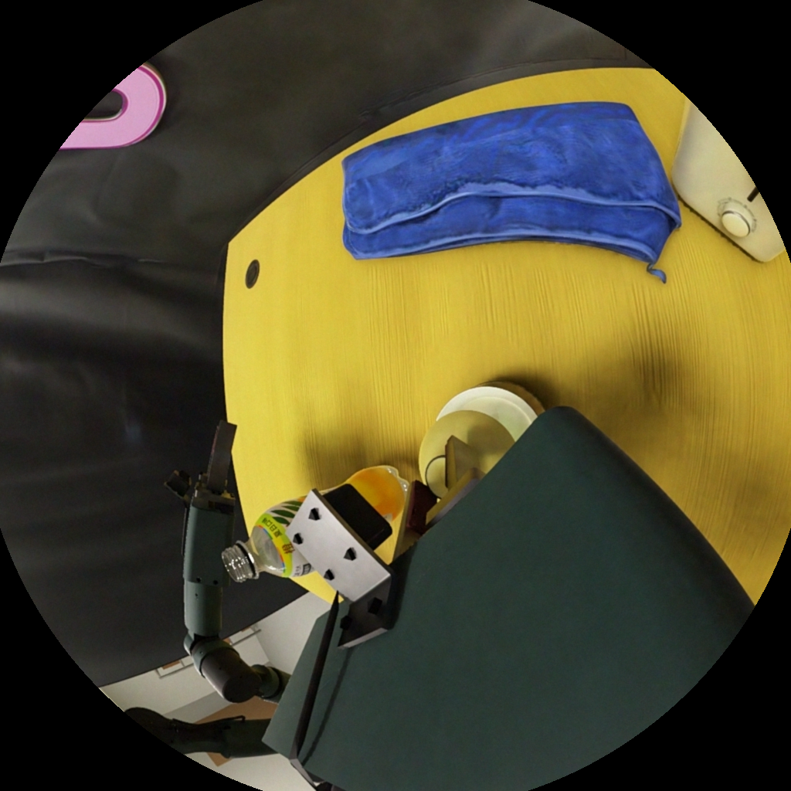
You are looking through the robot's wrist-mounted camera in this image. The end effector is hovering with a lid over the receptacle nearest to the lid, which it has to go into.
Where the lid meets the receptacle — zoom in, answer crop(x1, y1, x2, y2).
crop(380, 340, 580, 540)
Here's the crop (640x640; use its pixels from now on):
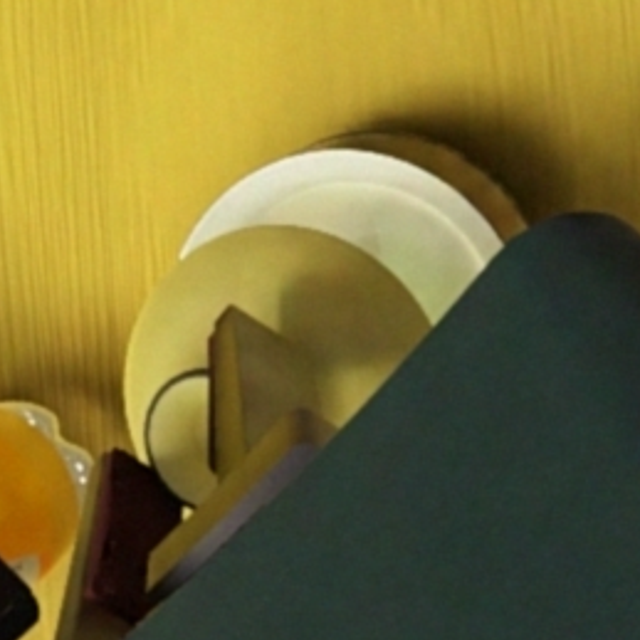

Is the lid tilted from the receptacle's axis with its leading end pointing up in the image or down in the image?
Down

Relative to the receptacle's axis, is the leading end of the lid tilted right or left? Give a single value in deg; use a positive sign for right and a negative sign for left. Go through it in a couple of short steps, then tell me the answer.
Leading end at [279, 404]
30 mm back along its center line: [210, 443]
If it were straight, that would be at [221, 453]
The difference has a component of 11.1 px left
At about 5.19 px/mm, that's 11.1 / 5.19 = 2.1 mm
Its rear end leans asin(2.1 / 30) = 4° that way, so its leading end points right
So: +4

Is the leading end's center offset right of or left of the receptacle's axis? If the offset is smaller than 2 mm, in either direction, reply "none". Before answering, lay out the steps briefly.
Leading end at [279, 404], receptacle at [338, 346]
Gap along the axis ≈ 27.2 mm
Pushed straight in, it lands at [319, 369]
Its miss has a component of 17.9 px left
Scale that way ≈ 4.12 px/mm
Offset = 17.9 / 4.12 = 4.3 mm
So: Left

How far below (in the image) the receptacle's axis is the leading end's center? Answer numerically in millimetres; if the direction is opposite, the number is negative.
+6.3

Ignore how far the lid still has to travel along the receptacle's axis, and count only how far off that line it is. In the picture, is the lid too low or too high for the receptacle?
It's too low in the picture.

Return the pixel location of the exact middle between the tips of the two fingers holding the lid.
[196, 415]

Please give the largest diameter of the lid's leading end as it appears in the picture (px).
353

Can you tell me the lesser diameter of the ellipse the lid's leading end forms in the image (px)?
318

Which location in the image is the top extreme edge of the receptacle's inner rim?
[347, 156]

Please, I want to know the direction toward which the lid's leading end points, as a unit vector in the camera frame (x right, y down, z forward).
[0.62, -0.02, 0.79]

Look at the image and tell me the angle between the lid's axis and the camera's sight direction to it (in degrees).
28

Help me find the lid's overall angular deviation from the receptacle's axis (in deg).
5
